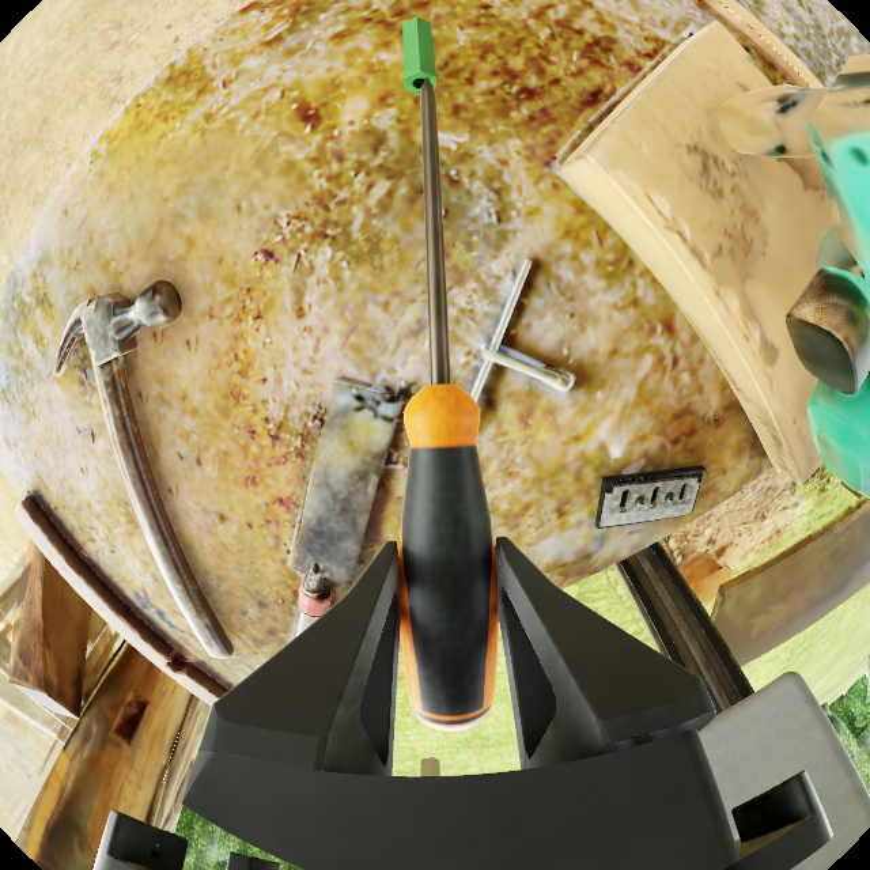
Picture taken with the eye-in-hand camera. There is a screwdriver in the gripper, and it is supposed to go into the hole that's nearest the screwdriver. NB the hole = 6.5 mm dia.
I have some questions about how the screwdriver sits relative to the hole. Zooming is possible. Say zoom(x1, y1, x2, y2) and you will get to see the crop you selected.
zoom(360, 0, 500, 140)
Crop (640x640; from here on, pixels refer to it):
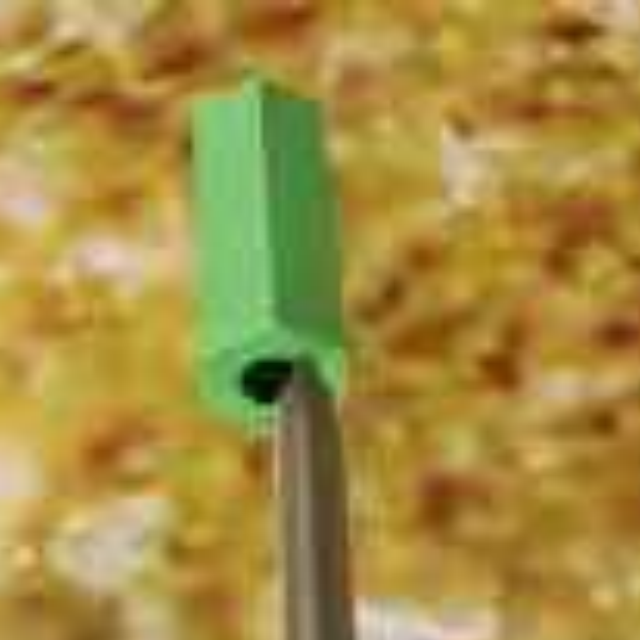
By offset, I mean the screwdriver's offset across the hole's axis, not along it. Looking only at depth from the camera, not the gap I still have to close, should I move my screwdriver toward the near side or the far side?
Toward the far side.
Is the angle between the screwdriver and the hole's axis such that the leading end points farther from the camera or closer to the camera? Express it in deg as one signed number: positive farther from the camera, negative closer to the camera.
1
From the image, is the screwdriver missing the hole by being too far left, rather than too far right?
No
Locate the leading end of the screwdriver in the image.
[305, 357]
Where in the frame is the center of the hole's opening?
[274, 381]
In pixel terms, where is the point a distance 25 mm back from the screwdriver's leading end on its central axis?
[314, 540]
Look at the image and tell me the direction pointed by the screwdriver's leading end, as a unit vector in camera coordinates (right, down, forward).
[-0.04, -1.00, -0.01]
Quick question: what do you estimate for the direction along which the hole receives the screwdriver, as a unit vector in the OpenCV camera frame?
[-0.05, -1.00, -0.01]
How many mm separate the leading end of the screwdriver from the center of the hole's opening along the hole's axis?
1 mm
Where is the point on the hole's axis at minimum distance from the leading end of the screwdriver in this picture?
[274, 390]
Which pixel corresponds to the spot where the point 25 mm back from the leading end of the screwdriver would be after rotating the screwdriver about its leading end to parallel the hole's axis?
[319, 541]
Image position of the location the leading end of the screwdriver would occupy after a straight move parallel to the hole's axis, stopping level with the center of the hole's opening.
[304, 349]
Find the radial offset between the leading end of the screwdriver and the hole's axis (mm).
5 mm
